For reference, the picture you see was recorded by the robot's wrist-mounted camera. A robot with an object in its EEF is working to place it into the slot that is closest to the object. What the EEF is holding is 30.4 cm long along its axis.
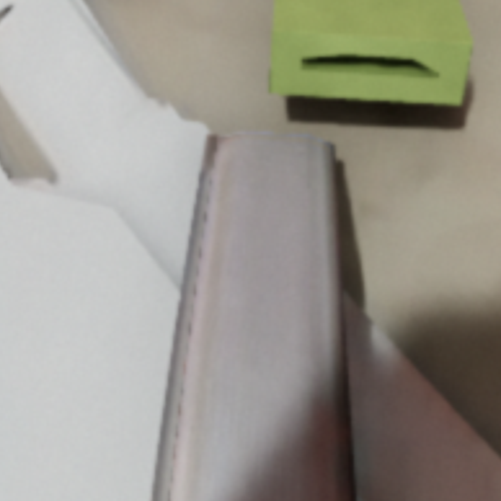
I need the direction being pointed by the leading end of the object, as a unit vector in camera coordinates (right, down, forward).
[-0.06, -0.46, 0.88]
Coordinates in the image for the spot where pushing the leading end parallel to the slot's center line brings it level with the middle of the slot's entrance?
(271, 129)
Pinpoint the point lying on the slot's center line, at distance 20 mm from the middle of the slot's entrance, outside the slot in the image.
(377, 112)
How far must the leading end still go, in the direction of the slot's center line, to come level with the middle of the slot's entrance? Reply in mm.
3.6 mm
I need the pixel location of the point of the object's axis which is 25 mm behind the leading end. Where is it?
(267, 199)
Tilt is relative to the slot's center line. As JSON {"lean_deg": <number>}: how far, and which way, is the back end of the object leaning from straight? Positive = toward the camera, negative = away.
{"lean_deg": 3}
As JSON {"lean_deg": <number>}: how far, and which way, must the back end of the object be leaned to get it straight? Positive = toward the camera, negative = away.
{"lean_deg": -3}
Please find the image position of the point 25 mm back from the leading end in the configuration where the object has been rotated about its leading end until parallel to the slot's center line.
(267, 204)
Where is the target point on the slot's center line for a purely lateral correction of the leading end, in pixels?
(372, 73)
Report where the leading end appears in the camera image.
(270, 138)
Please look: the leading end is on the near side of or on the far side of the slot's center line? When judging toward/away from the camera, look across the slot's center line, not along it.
far side
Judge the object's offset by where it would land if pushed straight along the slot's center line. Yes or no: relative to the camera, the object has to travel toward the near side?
Yes
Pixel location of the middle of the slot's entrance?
(371, 65)
